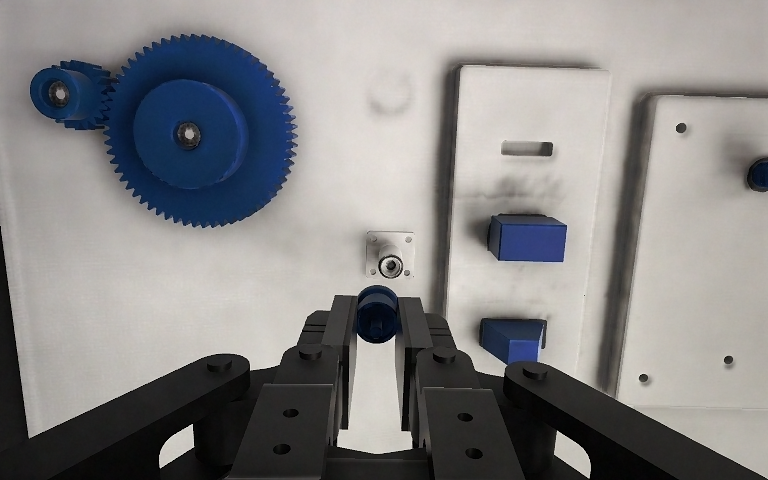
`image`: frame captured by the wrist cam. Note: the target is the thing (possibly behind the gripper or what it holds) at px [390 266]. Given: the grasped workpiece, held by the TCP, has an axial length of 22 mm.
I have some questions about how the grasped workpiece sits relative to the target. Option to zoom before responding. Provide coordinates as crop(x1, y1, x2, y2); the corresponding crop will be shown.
crop(310, 240, 450, 380)
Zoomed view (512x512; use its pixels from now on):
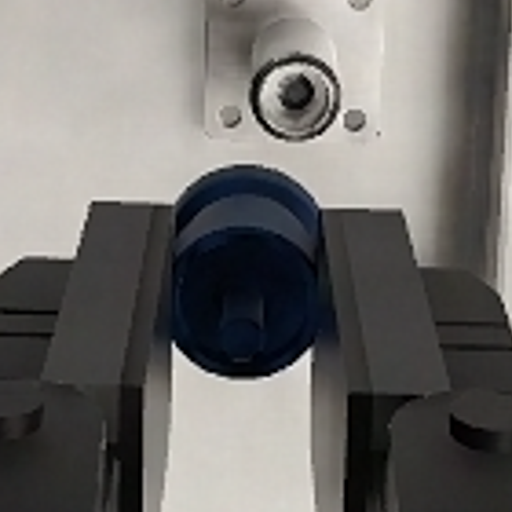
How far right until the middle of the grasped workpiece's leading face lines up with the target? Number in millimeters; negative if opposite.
4.4
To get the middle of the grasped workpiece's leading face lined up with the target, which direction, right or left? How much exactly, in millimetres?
right, 4.4 mm
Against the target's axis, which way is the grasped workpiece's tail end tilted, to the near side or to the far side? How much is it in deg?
far side, 1 degree
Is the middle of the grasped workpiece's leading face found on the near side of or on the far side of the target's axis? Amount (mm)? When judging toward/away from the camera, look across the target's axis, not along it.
far side, 10.7 mm
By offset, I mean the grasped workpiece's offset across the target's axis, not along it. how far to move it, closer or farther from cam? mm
closer, 10.7 mm
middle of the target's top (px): [295, 98]
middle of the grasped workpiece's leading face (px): [246, 240]
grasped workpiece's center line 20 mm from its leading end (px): [242, 331]
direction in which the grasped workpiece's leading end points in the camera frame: [0.00, -0.23, 0.97]
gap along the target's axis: 8.1 mm
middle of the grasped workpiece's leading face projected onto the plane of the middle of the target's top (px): [247, 210]
